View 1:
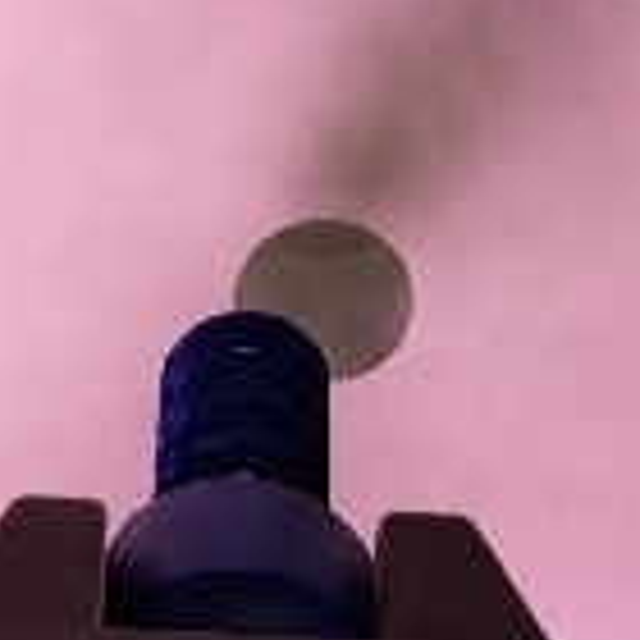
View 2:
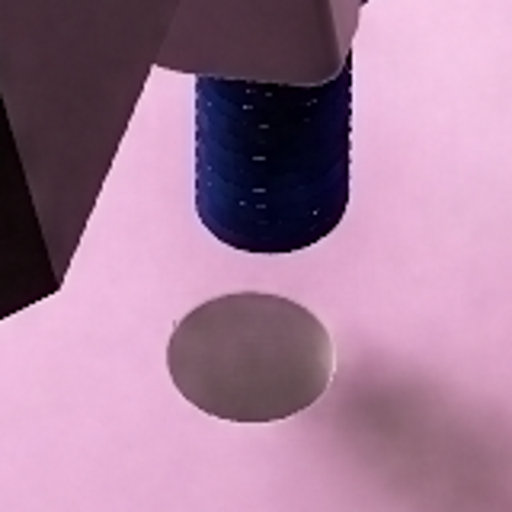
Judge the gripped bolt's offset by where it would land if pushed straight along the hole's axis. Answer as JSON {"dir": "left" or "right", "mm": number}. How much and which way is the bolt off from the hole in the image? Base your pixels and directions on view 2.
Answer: {"dir": "right", "mm": 1}
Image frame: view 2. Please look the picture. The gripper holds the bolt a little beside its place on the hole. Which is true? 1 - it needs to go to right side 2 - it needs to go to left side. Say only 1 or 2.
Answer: 2
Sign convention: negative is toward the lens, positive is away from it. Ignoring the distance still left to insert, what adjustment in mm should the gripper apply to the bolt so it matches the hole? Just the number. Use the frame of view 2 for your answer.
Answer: -4
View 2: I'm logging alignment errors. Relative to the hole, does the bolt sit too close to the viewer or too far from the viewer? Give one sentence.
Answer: It sits too far from the viewer.
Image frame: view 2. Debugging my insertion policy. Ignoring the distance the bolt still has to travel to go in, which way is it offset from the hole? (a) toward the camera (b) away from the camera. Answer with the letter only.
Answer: b
